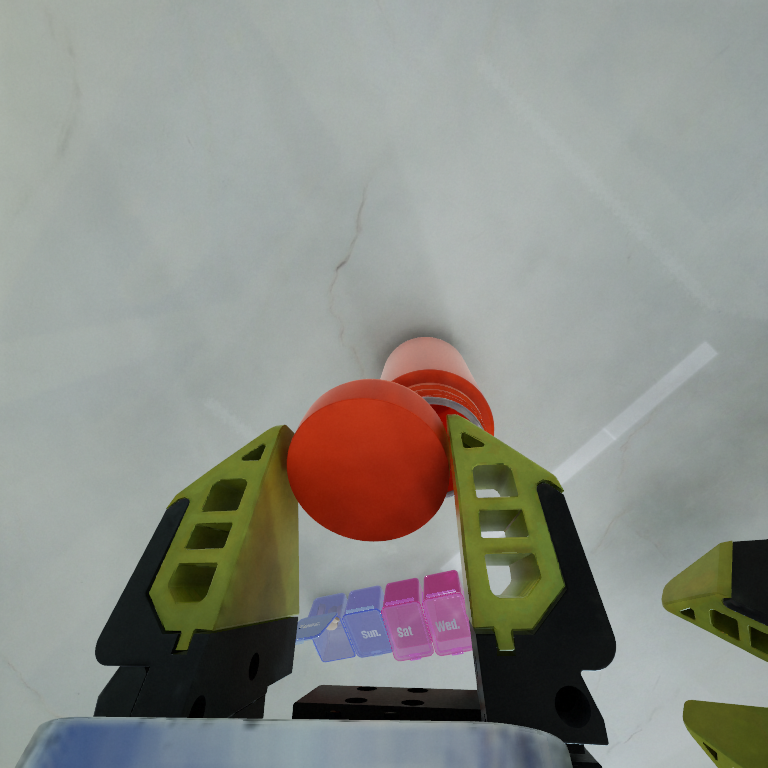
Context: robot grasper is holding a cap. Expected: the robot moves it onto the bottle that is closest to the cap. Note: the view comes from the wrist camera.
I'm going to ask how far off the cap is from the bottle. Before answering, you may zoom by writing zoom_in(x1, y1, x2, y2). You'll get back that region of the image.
zoom_in(230, 270, 560, 600)
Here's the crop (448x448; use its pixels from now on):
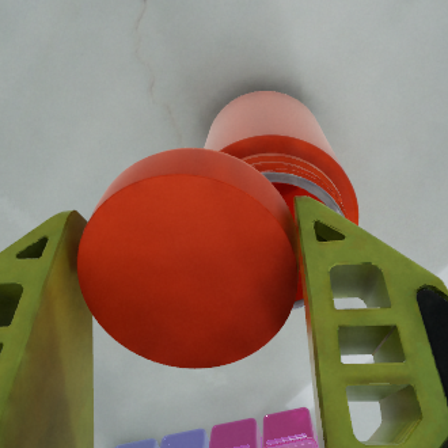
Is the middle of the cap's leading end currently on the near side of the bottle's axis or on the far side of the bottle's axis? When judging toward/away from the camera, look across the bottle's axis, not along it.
near side
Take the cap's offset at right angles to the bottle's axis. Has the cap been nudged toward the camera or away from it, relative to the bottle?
Toward it
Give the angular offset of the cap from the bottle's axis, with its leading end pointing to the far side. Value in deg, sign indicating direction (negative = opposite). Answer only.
-3
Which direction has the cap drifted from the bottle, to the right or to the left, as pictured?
It has drifted to the left.
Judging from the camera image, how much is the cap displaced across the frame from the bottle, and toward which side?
20.5 mm toward the left
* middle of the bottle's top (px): [272, 245]
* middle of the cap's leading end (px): [195, 239]
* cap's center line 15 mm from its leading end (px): [187, 270]
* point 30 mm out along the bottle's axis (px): [277, 305]
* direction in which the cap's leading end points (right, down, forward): [0.10, -0.33, 0.94]
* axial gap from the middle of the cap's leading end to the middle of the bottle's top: 8.3 mm
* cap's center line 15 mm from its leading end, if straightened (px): [188, 266]
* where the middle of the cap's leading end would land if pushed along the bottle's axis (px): [198, 226]
